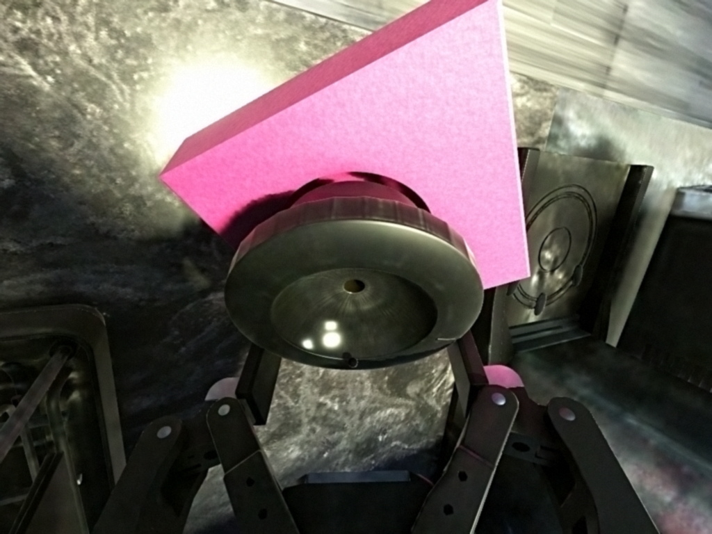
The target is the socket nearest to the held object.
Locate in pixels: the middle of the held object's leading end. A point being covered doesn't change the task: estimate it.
(354, 241)
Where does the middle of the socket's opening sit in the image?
(353, 244)
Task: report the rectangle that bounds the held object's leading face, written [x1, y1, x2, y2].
[281, 179, 426, 286]
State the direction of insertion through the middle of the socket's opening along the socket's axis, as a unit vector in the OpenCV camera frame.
[-0.03, -0.73, 0.68]
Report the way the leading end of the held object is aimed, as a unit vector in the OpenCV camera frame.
[-0.01, -0.75, 0.67]
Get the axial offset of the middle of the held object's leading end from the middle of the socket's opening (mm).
1.5
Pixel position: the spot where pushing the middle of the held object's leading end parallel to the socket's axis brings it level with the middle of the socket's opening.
(354, 239)
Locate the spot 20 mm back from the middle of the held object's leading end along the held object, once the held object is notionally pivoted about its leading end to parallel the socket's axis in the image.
(355, 275)
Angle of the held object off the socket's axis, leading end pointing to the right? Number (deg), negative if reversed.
1
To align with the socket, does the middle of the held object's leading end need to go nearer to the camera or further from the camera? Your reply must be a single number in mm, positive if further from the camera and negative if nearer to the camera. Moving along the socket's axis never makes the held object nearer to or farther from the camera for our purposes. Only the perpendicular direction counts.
3.0
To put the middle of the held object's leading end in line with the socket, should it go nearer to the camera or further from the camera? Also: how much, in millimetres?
3.0 mm further
